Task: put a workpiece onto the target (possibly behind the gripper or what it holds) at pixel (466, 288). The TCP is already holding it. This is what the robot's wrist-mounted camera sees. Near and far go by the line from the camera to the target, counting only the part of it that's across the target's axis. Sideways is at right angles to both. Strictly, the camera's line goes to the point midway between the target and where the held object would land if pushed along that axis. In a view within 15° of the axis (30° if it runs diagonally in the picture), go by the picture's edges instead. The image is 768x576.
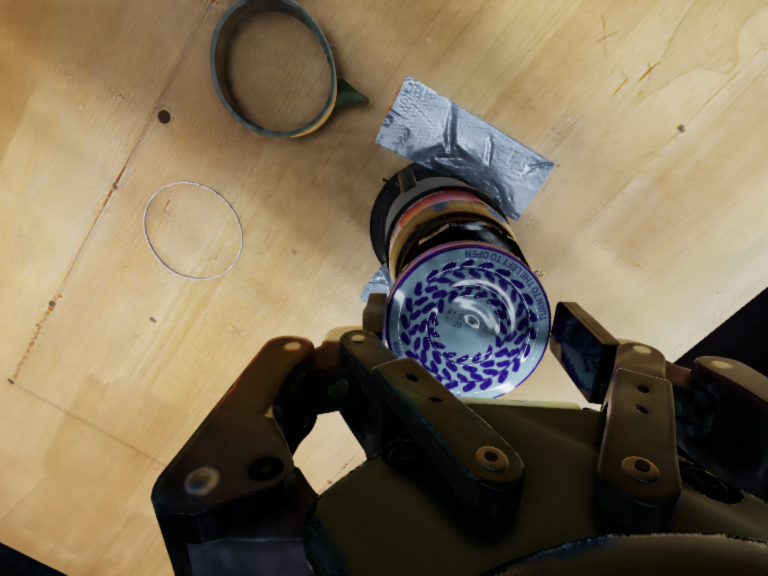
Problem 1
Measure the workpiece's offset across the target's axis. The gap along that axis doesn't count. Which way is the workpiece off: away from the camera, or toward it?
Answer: away
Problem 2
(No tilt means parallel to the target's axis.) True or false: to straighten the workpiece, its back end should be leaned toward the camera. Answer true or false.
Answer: false
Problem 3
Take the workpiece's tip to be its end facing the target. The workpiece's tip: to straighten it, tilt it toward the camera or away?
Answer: Toward, by 8°.
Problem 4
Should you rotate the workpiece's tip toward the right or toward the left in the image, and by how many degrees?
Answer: Toward the right, 4°
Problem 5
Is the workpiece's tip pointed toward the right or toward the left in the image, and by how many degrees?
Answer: Toward the left, 4°
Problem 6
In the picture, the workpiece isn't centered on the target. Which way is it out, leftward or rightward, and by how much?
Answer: Leftward, 6.2 mm
